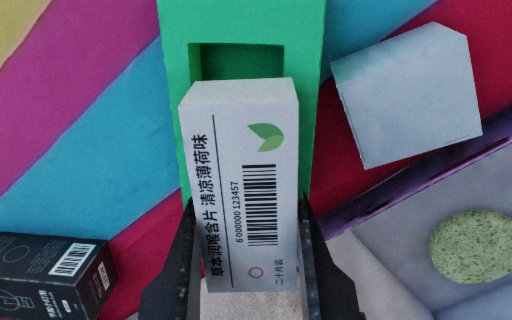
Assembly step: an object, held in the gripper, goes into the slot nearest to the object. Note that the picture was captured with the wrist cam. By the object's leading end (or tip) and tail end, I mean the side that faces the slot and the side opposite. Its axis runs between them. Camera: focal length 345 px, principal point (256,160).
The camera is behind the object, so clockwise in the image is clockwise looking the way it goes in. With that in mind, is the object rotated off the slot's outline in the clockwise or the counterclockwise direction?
It's rotated off in the counterclockwise direction.
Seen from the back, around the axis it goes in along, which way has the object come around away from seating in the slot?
Counterclockwise
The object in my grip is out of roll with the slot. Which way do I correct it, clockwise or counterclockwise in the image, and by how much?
Clockwise, by 2.9°.
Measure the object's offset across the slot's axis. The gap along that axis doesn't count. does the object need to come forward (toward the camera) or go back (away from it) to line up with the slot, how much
forward, 7 mm
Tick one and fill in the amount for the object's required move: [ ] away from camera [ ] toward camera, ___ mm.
Toward camera, 7 mm
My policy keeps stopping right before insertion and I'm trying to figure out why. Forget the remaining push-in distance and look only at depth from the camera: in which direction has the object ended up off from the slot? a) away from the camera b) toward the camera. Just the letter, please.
a
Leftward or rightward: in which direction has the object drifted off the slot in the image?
Rightward
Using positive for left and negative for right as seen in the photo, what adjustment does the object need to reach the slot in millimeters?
+8 mm
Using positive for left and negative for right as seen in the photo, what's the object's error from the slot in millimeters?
-8 mm
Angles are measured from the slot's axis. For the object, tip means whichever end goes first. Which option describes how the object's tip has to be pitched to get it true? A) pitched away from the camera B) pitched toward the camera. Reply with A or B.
B
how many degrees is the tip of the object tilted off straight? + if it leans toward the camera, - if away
-2.9°
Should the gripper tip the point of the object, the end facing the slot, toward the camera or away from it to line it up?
Toward the camera
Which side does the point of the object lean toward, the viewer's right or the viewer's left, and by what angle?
The viewer's left, 4.6°
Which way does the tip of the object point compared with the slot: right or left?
Left
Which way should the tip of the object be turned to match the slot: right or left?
Right
